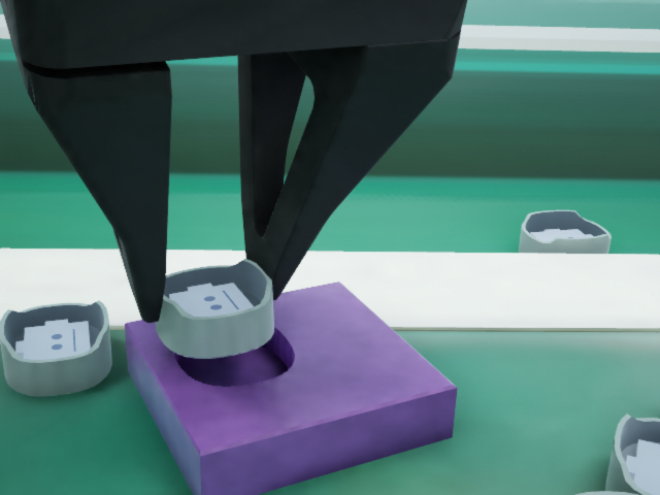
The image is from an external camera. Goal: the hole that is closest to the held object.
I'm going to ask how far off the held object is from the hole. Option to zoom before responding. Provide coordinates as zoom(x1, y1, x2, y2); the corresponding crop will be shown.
zoom(60, 200, 310, 450)
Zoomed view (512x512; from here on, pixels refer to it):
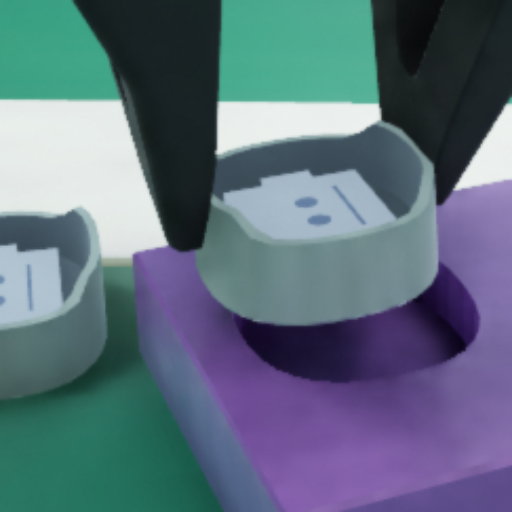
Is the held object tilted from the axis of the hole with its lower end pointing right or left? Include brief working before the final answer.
Lower end at (316, 264)
10 mm back along its center line: (310, 181)
If it were straight, that would be at (314, 183)
The difference has a component of 3.6 px left
At about 9.31 px/mm, that's 3.6 / 9.31 = 0.4 mm
Its rear end leans asin(0.4 / 10) = 2° that way, so its lower end points right
Answer: right
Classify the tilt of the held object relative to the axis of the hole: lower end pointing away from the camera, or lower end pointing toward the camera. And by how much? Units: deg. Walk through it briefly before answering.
If it were straight, the held object would be seen about 61° from end-on
It's seen about 64° from end-on
Its rear end leans 64 - 61 = 3° away from the camera, so its lower end points toward the camera
Answer: toward, 3°
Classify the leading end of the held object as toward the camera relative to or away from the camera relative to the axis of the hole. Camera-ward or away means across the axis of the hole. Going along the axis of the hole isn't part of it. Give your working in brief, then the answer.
Lower end at (316, 264), hole at (353, 306)
Gap along the axis ≈ 4.8 mm
Pushed straight in, it lands at (317, 302)
Its miss has a component of 5.3 px away from the camera
Scale that way ≈ 4.61 px/mm
Offset = 5.3 / 4.61 = 1.1 mm
Answer: away
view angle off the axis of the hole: 59°
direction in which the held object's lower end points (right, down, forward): [0.01, 0.93, 0.36]
